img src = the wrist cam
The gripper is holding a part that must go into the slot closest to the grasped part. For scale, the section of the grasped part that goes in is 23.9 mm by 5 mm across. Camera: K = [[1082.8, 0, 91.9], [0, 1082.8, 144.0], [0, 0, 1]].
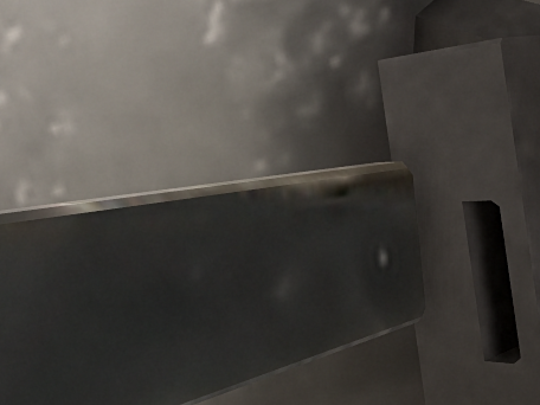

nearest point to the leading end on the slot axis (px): (436, 301)
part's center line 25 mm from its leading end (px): (299, 265)

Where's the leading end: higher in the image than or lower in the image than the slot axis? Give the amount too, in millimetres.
higher, 9.7 mm
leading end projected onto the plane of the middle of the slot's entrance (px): (464, 222)
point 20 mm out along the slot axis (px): (418, 307)

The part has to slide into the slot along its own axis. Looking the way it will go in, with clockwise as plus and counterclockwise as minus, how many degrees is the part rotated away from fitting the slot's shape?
+2°
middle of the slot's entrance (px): (491, 281)

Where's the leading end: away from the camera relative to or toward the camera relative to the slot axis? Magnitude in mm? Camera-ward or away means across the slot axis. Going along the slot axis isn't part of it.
away, 0.8 mm

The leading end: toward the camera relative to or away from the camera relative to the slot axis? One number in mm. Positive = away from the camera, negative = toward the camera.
0.8
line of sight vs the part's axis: 34 degrees

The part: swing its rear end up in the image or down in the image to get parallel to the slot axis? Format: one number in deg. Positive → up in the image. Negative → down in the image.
-1

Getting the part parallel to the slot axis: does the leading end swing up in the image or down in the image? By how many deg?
up, 1 degree
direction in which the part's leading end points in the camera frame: [0.75, -0.09, 0.65]
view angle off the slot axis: 31 degrees
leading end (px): (408, 238)

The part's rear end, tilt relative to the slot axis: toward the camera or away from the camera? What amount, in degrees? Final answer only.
0 degrees
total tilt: 1 degree
